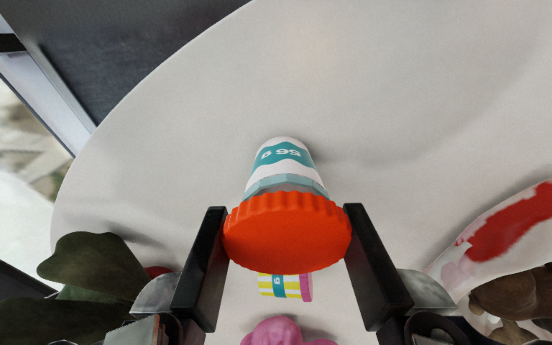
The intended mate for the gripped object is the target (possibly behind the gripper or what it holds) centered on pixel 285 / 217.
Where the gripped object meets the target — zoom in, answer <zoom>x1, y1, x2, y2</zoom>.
<zoom>200, 110, 410, 320</zoom>
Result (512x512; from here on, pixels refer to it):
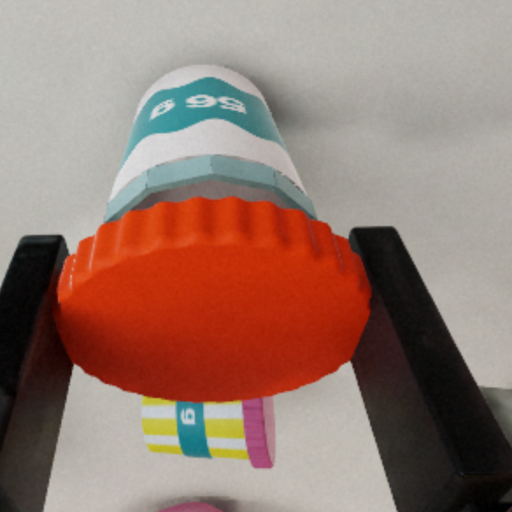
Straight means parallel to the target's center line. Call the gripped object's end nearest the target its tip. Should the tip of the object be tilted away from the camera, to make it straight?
Yes
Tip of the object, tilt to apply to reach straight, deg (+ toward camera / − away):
-5°
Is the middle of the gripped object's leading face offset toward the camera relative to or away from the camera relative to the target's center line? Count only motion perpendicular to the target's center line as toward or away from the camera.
Toward
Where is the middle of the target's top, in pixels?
x=209, y=263
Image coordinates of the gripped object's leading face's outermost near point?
x=204, y=192
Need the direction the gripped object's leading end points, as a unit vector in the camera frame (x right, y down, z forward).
[0.00, -0.66, 0.76]
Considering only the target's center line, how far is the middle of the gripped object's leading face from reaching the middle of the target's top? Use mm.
12 mm
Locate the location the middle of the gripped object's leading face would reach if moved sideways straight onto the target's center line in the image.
x=212, y=315
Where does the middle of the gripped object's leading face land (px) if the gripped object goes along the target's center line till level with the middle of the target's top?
x=207, y=245
